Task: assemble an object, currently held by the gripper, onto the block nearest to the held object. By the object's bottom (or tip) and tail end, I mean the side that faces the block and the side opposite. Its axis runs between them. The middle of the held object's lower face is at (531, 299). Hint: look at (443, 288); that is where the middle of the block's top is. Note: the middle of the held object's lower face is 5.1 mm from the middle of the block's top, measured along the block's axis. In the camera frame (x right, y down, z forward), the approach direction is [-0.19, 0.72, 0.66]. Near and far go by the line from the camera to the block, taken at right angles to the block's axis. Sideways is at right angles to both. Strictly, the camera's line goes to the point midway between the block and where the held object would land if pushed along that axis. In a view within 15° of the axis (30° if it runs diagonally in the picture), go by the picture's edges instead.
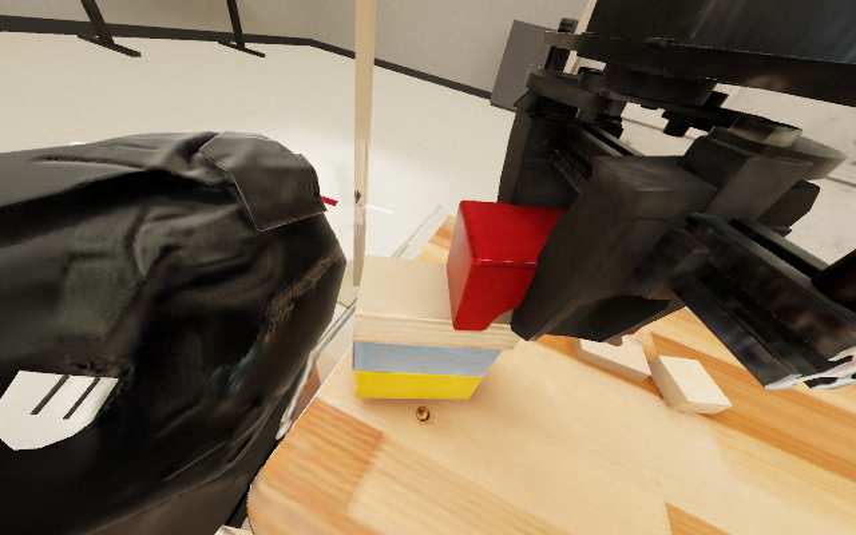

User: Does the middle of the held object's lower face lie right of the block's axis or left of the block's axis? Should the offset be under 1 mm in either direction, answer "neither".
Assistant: right

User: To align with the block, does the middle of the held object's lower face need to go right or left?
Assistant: left

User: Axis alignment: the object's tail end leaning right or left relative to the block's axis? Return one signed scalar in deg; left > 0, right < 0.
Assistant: 4

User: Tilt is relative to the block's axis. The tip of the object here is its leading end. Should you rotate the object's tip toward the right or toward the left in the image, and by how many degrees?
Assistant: Toward the left, 4°

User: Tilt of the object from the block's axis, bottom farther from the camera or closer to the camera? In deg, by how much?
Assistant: farther, 3°

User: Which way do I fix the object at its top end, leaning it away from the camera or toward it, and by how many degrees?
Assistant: Away from the camera, 3°
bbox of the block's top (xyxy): [353, 253, 530, 327]
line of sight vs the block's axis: 45°
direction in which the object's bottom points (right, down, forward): [-0.10, 0.73, 0.68]
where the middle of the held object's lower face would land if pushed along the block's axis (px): (525, 307)
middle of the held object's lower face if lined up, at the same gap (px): (446, 279)
